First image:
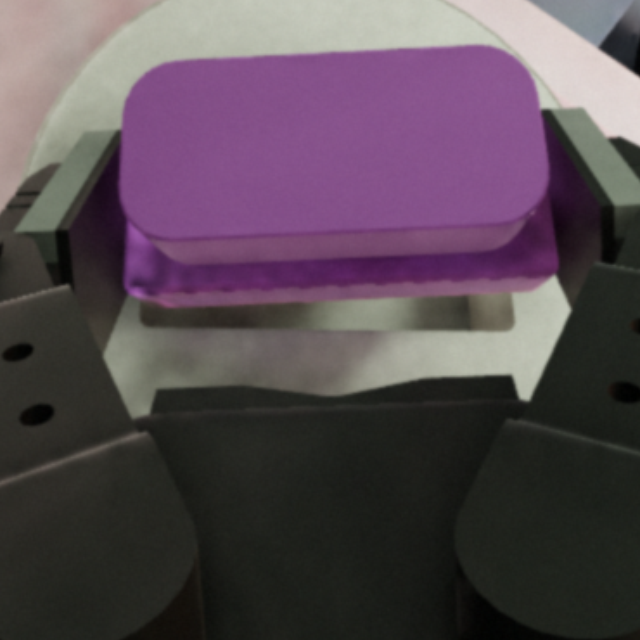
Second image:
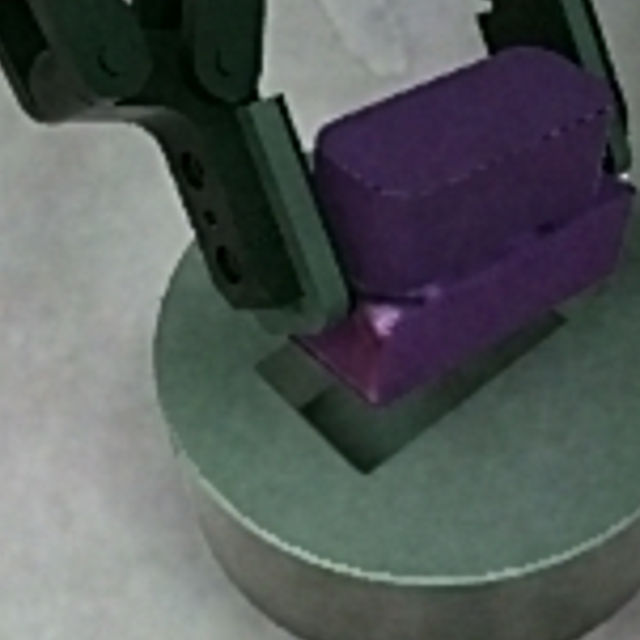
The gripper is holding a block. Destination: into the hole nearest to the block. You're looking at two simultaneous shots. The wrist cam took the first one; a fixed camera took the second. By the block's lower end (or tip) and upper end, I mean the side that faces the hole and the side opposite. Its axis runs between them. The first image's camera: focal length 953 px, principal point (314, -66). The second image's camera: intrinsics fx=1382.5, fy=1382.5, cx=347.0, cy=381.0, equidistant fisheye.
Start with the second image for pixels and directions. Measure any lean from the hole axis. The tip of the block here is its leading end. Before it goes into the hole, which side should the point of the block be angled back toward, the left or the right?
It should be angled back toward the right.
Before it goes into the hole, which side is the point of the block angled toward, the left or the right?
It's angled toward the left.
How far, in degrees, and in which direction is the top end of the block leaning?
7° to the right
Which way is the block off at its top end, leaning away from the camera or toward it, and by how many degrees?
Away from the camera, 12°
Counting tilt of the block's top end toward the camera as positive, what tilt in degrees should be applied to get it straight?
12°
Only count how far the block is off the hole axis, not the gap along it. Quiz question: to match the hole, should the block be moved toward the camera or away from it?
Away from it
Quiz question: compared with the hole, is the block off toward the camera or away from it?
Toward it
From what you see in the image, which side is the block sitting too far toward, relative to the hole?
The right
